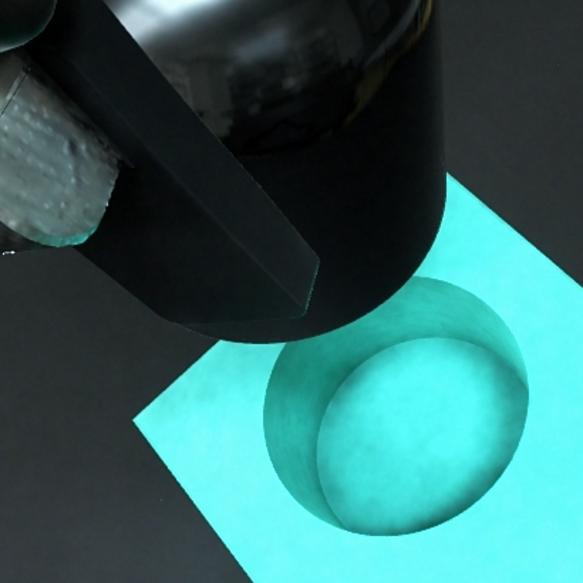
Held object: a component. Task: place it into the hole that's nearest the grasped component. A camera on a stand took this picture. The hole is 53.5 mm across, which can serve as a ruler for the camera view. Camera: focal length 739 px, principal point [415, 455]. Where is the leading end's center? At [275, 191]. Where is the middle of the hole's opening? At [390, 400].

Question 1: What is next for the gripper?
Tilt the component's tail end 11° left and 3° down in the image, pivoting on its leading end. Shift the component 7.8 mm right and 20.9 mm down in the image. Then slide it straight in.
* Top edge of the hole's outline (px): [391, 276]
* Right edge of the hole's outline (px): [528, 388]
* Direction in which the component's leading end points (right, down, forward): [0.05, 0.32, 0.95]
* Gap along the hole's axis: 39.5 mm
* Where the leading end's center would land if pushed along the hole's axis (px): [354, 306]
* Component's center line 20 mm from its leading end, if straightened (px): [212, 99]
